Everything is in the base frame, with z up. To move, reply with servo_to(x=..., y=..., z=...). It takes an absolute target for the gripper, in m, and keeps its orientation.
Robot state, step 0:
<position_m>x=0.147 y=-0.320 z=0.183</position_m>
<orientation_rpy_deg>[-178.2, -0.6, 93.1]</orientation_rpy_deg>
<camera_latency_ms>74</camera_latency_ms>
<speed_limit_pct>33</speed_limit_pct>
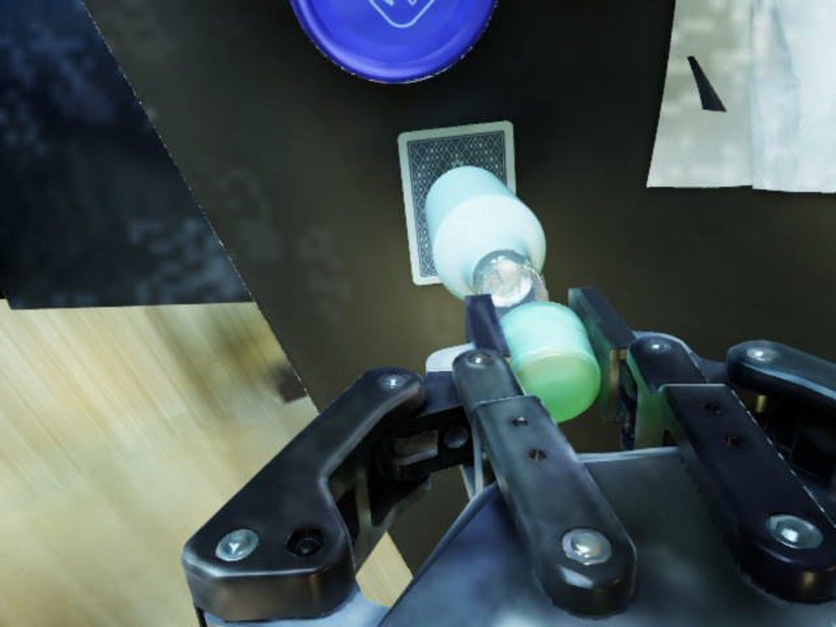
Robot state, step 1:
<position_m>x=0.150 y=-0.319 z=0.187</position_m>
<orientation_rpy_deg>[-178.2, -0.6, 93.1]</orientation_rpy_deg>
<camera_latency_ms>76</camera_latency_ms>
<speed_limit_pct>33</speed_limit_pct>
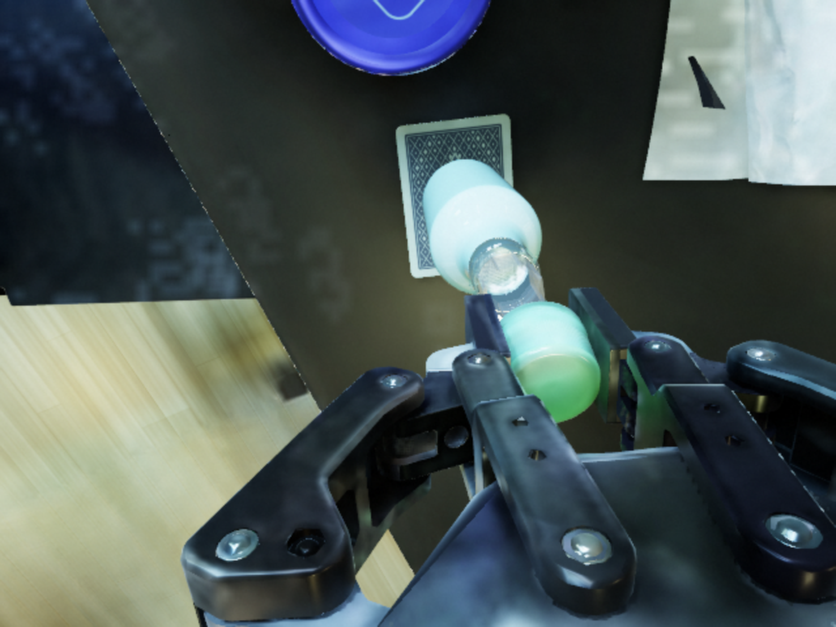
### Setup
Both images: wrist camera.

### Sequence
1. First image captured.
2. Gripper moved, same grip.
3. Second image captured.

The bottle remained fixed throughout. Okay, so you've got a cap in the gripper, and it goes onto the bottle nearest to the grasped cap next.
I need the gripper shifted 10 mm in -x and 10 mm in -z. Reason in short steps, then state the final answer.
Now at x=0.150 y=-0.319 z=0.187
Move by x=-0.010 y=0.000 z=-0.010
x: 0.150 - 0.010 = 0.140
y: -0.319 + 0.000 = -0.319
z: 0.187 - 0.010 = 0.177
Answer: servo_to(x=0.140, y=-0.319, z=0.177)
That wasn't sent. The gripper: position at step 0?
x=0.147 y=-0.320 z=0.183
